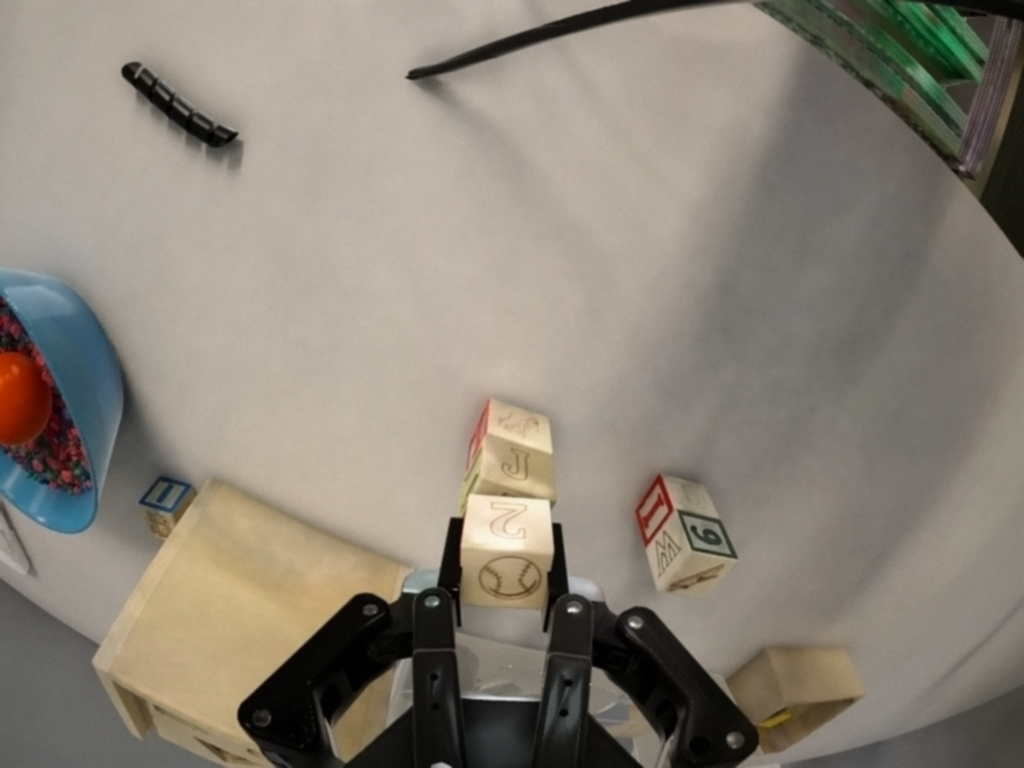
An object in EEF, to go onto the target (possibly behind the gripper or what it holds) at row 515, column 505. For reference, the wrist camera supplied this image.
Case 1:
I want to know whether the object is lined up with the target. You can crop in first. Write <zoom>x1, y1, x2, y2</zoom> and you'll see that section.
<zoom>450, 450, 630, 630</zoom>
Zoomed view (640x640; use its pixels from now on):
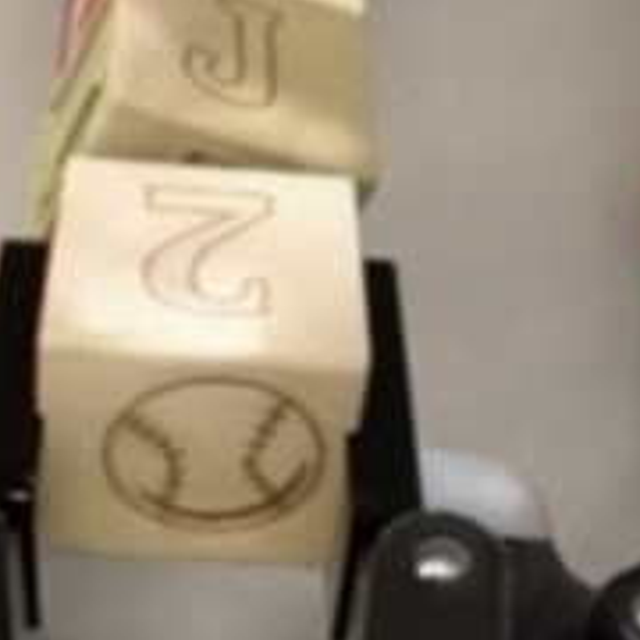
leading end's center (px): (200, 271)
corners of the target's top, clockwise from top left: (112, 93), (385, 180), (271, 354), (18, 279)
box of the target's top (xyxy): [18, 93, 385, 354]
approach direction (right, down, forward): [0.00, -0.47, 0.88]
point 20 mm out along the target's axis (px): (194, 367)
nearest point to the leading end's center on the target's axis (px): (196, 257)
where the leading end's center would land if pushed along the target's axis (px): (200, 247)
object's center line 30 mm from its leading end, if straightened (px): (196, 486)
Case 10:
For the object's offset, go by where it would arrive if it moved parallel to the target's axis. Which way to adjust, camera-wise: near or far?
Near.
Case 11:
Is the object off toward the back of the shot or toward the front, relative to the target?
Toward the back
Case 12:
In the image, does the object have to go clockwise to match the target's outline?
Yes.
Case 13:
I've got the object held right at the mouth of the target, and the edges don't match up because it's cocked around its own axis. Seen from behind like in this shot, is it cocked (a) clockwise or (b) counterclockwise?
b
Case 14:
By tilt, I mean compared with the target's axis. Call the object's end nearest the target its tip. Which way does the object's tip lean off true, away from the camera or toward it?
Away
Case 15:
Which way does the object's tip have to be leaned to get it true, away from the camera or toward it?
Toward
